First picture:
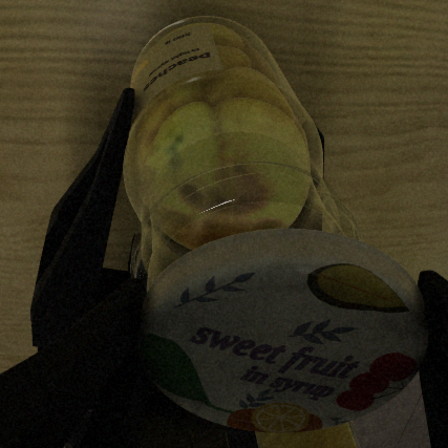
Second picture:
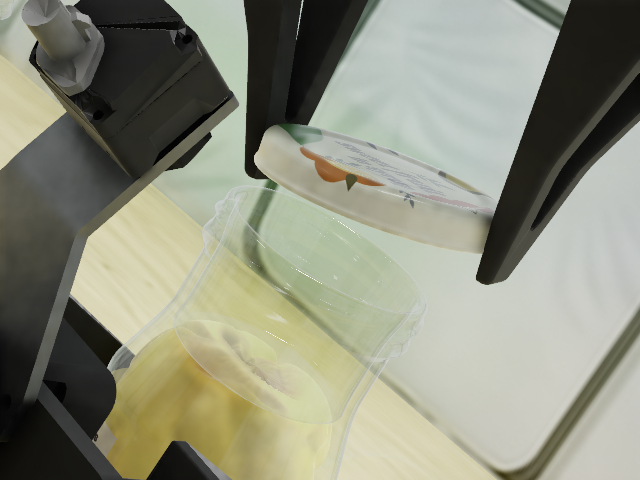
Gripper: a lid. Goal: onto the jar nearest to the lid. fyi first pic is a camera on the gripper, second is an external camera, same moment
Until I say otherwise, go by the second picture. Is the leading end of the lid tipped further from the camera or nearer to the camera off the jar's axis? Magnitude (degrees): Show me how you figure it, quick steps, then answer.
Leading end at x=375, y=203
10 mm back along its center line: x=390, y=162
If it were straight, that would be at x=398, y=166
The difference has a component of 0.7 px further from the camera
At about 0.99 px/mm, that's 0.7 / 0.99 = 0.7 mm
Its rear end leans asin(0.7 / 10) = 4° that way, so its leading end points nearer to the camera
So: 4° nearer
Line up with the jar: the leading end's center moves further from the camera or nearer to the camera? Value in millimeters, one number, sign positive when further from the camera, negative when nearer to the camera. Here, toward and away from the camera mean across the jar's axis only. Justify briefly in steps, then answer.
The second picture: leading end at x=375, y=203, jar at x=330, y=247
The first picture: leading end at x=283, y=334, jar at x=253, y=289
Let g be the gap along the axis, d the offset away from the second picture's camera, and s the offset to the right in the second picture
s ≈ 3.5 mm
In the second picture it looks 14.2 mm out along the axis: 0.96 g + 0.29 d = 14.2
In the first picture it looks 11.0 mm out along the axis: 0.73 g - 0.68 d - 0.11 s = 11.0
Solving: g = 15.0 mm, d = -0.7 mm
So: 0.7
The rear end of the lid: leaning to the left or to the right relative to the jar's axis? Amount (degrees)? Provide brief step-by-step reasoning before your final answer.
Leading end at x=375, y=203
10 mm back along its center line: x=390, y=162
If it were straight, that would be at x=398, y=166
The difference has a component of 8.5 px to the left
At about 4.4 px/mm, that's 8.5 / 4.4 = 1.9 mm
Its rear end leans asin(1.9 / 10) = 11° that way, so its leading end points to the right
So: 11° left
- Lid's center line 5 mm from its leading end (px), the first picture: x=283, y=352
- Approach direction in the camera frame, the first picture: [-0.15, -0.43, 0.89]
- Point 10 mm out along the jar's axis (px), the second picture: x=352, y=212
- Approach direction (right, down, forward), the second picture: [-0.50, 0.82, 0.29]
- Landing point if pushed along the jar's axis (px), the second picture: x=342, y=256
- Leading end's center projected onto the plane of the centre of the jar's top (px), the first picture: x=269, y=285
